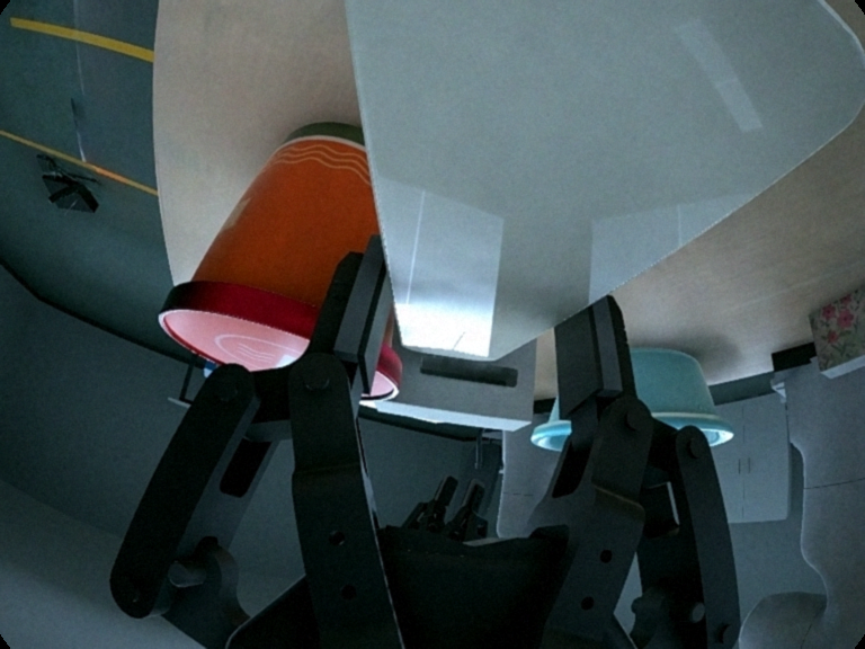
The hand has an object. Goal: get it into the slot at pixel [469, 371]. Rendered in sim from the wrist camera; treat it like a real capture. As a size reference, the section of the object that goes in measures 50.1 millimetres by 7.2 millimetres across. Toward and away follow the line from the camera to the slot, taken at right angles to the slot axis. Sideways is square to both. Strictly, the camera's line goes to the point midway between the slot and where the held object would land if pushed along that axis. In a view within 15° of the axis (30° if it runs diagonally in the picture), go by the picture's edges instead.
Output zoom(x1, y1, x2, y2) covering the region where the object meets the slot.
zoom(230, 0, 740, 510)
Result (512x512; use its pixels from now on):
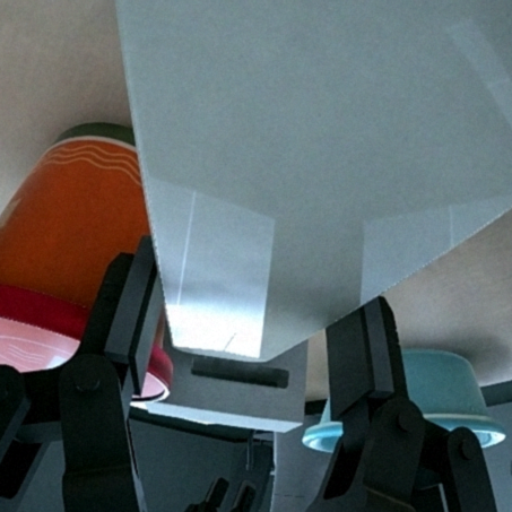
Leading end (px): (219, 351)
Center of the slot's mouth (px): (240, 372)
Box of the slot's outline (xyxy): [189, 355, 289, 389]
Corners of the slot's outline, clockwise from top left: (192, 355), (289, 370), (287, 389), (189, 374)
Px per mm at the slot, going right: 1.8
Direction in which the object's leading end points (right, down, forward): [-0.05, 0.22, 0.97]
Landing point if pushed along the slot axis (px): (218, 353)
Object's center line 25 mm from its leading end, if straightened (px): (224, 334)

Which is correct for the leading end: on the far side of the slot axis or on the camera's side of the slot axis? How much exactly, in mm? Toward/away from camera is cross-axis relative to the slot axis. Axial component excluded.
5.2 mm to the far side

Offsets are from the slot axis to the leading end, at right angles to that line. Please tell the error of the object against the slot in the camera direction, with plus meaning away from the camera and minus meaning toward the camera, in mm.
+5.2 mm

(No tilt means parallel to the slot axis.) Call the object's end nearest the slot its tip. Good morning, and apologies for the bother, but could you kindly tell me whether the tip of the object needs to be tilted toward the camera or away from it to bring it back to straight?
Toward

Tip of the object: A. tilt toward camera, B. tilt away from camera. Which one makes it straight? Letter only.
A

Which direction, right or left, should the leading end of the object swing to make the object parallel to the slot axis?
Right

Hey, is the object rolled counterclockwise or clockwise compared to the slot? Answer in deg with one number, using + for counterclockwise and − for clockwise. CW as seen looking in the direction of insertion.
+0.7

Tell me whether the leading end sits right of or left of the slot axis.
Left

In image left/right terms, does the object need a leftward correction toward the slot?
No
